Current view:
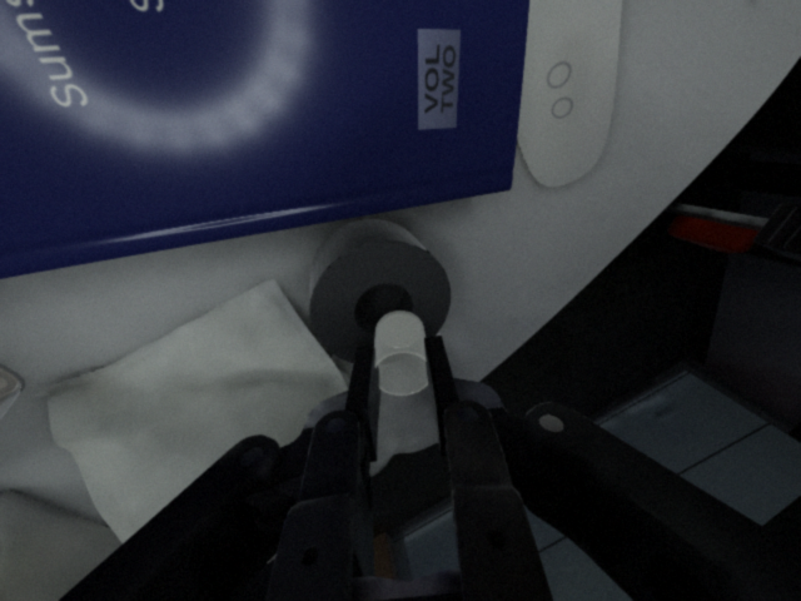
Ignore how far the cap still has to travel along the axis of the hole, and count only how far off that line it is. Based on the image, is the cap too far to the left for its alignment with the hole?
No

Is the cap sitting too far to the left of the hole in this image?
No

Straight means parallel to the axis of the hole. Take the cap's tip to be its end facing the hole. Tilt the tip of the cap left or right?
Left

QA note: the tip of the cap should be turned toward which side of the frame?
Left

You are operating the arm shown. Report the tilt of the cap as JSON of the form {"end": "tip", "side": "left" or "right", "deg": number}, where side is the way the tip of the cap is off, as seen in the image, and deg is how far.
{"end": "tip", "side": "right", "deg": 12}

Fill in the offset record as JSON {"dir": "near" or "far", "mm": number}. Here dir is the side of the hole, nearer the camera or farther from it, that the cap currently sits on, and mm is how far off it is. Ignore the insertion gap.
{"dir": "far", "mm": 9.8}

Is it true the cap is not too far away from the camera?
No

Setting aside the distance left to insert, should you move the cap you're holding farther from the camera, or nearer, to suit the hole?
Nearer
